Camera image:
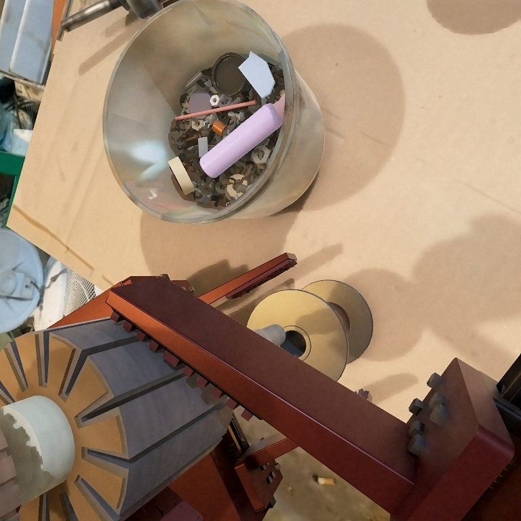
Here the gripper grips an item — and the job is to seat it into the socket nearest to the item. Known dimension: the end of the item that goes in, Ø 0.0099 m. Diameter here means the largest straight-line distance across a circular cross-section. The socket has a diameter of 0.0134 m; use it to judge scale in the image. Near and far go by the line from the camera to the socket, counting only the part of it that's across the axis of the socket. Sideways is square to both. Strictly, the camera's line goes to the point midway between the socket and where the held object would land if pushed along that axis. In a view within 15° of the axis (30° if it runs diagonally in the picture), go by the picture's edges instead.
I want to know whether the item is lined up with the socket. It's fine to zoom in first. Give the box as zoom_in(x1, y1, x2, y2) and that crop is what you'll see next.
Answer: zoom_in(230, 280, 340, 390)
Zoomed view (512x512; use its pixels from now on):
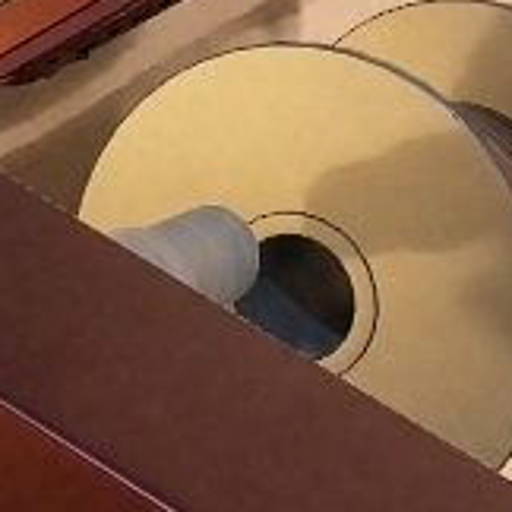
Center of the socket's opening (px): (293, 298)
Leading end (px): (218, 252)
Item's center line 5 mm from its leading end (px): (197, 261)
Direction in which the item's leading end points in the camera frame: [0.44, -0.03, 0.90]
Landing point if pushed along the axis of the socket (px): (277, 223)
